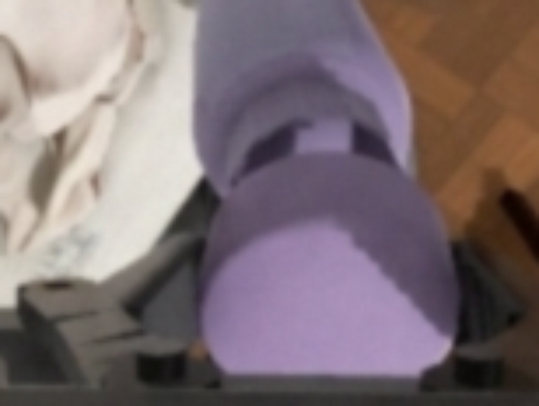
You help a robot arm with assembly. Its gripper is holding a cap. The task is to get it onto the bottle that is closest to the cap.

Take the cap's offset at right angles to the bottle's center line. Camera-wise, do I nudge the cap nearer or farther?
farther

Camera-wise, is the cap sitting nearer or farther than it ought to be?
nearer

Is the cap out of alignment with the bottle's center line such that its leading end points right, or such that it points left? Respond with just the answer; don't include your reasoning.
right

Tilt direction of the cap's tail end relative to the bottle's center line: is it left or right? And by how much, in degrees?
left, 9 degrees

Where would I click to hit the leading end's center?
(327, 249)

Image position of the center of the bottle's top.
(320, 197)

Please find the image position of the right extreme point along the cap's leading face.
(445, 230)

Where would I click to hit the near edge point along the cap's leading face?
(301, 149)

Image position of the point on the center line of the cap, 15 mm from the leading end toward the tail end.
(327, 292)

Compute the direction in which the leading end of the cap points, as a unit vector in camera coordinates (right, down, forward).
[0.00, -0.53, 0.85]

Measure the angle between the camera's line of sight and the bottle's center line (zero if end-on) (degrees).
31 degrees

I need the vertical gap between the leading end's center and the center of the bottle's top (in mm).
28.0 mm

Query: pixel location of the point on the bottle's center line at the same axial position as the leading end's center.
(336, 256)

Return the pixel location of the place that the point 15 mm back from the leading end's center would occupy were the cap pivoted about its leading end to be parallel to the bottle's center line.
(337, 287)

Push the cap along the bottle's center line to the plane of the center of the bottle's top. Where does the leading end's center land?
(313, 190)
